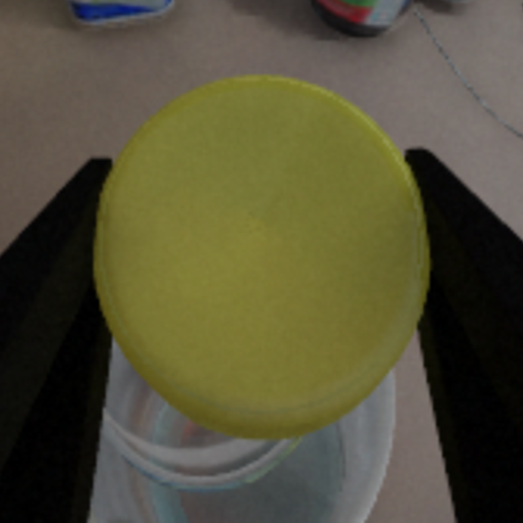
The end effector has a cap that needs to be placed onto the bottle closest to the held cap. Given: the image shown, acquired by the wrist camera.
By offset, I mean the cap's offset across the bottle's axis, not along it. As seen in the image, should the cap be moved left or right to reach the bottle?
Left
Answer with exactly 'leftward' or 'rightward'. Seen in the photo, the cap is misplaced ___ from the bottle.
rightward
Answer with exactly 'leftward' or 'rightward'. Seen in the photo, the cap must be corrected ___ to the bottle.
leftward
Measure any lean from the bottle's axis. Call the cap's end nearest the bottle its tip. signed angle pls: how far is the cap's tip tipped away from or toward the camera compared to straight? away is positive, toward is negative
+3°
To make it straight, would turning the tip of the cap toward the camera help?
Yes
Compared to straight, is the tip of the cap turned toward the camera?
No
